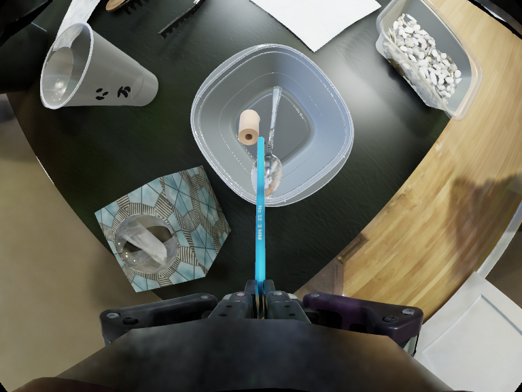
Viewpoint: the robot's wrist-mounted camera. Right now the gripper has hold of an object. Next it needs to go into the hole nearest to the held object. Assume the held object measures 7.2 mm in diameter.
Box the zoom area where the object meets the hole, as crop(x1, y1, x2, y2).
crop(210, 80, 310, 180)
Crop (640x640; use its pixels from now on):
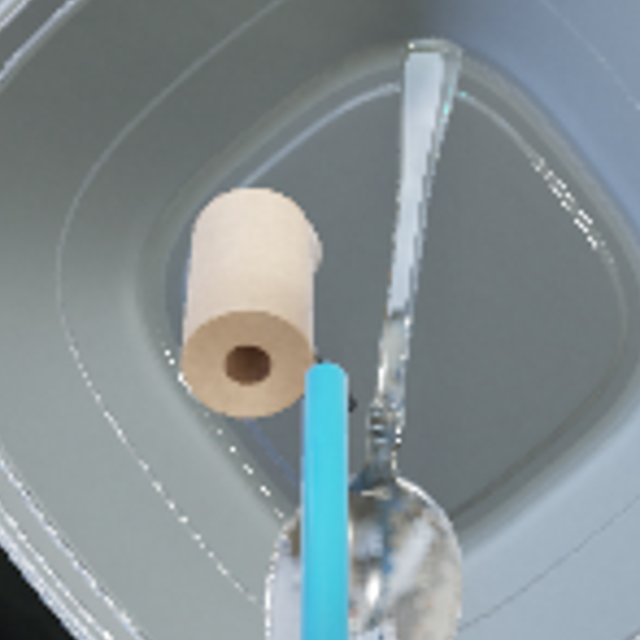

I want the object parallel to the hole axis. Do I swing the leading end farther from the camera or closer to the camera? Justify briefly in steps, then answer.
If it were straight, the object would be seen about 35° from end-on
It's seen about 40° from end-on
Its back end leans 40 - 35 = 5° farther from the camera, so its leading end points closer to the camera
Answer: Farther

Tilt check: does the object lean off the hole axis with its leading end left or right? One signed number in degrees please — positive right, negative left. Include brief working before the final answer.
Leading end at [325, 376]
50 mm back along its center line: [324, 599]
If it were straight, that would be at [334, 576]
The difference has a component of 8.8 px left
At about 6.89 px/mm, that's 8.8 / 6.89 = 1.3 mm
Its back end leans asin(1.3 / 50) = 1° that way, so its leading end points right
Answer: +1

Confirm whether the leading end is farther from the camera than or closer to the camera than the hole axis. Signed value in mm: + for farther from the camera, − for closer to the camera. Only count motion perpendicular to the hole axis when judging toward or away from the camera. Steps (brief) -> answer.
Leading end at [325, 376], hole at [247, 365]
Gap along the axis ≈ 8.1 mm
Pushed straight in, it lands at [324, 349]
Its miss has a component of 15.0 px closer to the camera
Scale that way ≈ 4.71 px/mm
Offset = 15.0 / 4.71 = 3.2 mm
Answer: -3.2

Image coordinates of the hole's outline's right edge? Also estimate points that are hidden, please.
[272, 365]

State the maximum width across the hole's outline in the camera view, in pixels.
49 px

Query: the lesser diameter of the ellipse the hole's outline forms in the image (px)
40 px

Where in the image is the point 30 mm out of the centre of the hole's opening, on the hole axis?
[244, 471]

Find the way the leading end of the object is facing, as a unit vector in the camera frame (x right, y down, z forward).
[0.00, -0.82, 0.57]
